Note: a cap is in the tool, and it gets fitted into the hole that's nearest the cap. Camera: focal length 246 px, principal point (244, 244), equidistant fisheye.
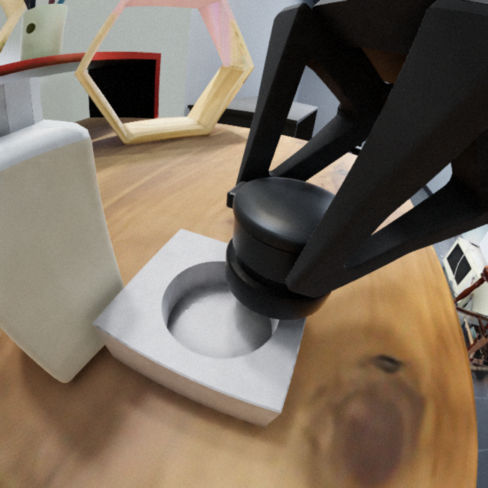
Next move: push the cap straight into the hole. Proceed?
No. Move the cap 0.0199 m left and 0.0162 m to the near side. Then slide it straight in.

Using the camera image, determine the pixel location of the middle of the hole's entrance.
(221, 302)

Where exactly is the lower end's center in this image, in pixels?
(278, 276)

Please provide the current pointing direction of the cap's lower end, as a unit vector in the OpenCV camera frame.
[-0.10, 0.78, 0.62]

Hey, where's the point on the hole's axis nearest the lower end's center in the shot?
(221, 296)

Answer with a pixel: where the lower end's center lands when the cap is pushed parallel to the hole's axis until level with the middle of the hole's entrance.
(276, 282)
